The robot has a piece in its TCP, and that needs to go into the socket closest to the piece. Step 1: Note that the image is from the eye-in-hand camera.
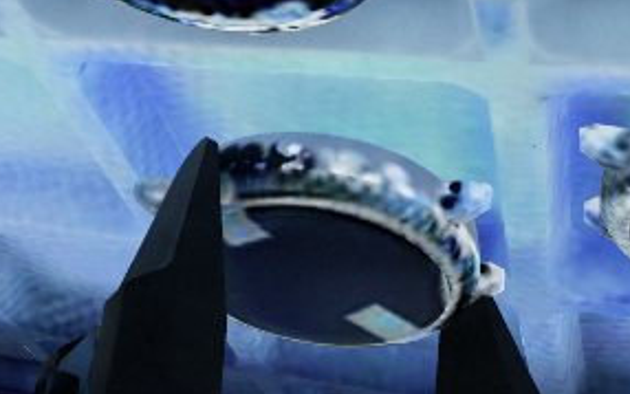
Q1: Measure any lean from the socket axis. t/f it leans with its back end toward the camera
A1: true
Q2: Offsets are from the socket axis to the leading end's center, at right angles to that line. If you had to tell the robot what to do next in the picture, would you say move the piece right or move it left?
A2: I'd say move it left.
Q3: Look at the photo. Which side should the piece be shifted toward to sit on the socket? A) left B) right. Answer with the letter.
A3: A
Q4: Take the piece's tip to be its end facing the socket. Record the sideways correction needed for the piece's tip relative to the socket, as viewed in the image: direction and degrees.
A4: Right, 3°
